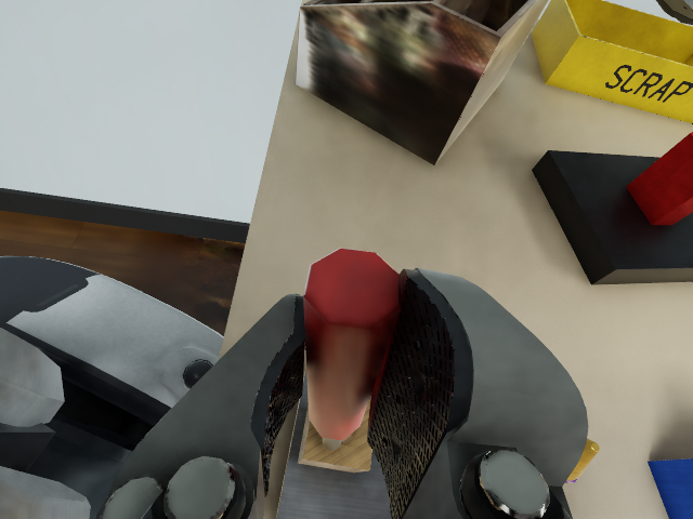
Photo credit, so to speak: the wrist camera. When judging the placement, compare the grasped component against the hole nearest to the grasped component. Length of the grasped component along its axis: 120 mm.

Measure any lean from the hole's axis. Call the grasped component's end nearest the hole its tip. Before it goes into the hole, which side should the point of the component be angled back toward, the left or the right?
It should be angled back toward the left.
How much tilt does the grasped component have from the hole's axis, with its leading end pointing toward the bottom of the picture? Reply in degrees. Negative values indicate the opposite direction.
7
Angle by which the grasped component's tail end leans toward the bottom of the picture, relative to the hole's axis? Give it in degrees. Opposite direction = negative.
-7
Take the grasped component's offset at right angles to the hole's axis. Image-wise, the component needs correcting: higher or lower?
Higher
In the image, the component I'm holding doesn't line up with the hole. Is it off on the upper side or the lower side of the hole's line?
lower
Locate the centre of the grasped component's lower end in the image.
(331, 440)
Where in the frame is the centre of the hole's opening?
(341, 427)
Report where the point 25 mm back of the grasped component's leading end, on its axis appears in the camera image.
(334, 424)
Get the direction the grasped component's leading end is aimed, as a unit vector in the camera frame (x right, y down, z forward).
[-0.07, 0.63, 0.77]
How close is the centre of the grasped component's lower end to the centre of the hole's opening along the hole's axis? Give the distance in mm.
Can't tell exactly when looking along the axis: roughly 0 to 16 mm. A side view would settle it.
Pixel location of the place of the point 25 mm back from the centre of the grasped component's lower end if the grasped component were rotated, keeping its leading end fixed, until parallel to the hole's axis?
(341, 433)
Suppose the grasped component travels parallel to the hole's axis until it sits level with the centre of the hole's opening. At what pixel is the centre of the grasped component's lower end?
(331, 440)
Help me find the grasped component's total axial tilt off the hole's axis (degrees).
10°
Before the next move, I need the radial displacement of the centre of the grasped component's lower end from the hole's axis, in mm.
7.2 mm
